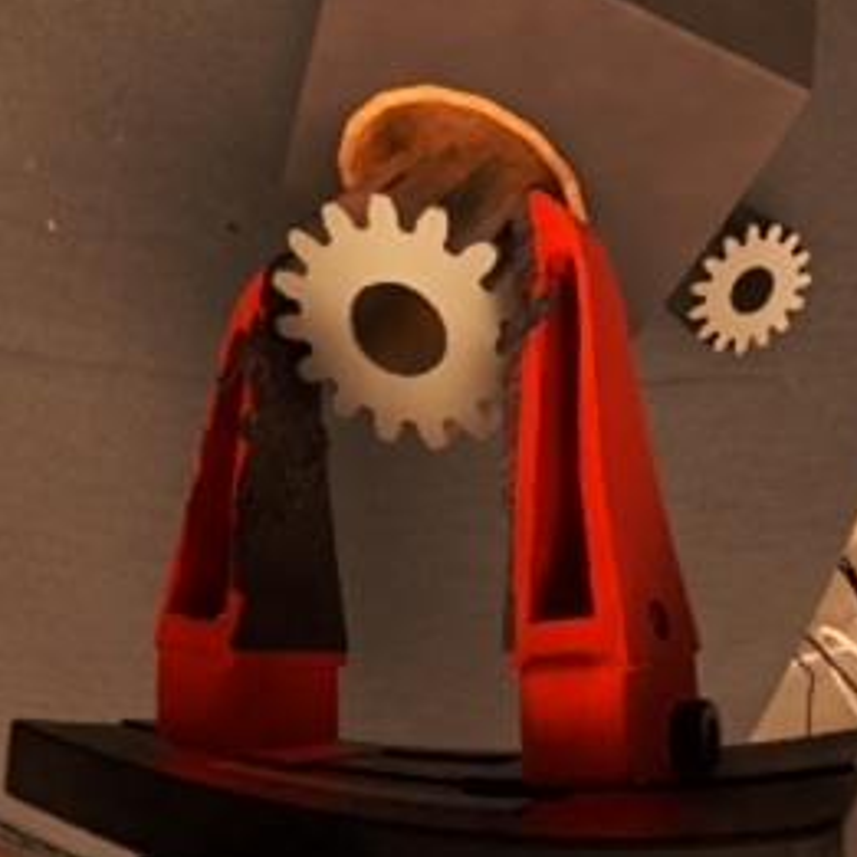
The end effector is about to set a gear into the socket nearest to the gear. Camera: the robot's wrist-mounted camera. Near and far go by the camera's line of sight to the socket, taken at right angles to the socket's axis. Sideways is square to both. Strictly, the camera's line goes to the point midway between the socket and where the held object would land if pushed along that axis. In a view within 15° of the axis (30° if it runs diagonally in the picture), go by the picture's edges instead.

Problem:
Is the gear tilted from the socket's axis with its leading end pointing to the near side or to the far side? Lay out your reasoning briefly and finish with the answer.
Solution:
If it were straight, the gear would be seen about 50° from end-on
It's seen about 32° from end-on
Its back end leans 50 - 32 = 18° to the near side, so its leading end points to the far side
So: Far side
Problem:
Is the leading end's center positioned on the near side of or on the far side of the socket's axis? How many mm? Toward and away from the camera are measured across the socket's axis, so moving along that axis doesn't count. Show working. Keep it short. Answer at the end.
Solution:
Leading end at (460, 262), socket at (456, 200)
Gap along the axis ≈ 15.8 mm
Pushed straight in, it lands at (494, 205)
Its miss has a component of 15.3 px to the near side
Scale that way ≈ 3.8 px/mm
Offset = 15.3 / 3.8 = 4.0 mm
So: Near side, 4.0 mm
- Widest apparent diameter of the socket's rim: 237 px
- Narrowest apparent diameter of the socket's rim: 165 px
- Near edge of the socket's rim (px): (502, 121)
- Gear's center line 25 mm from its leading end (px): (398, 328)
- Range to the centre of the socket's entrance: 16.2 cm
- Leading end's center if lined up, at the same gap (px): (420, 255)
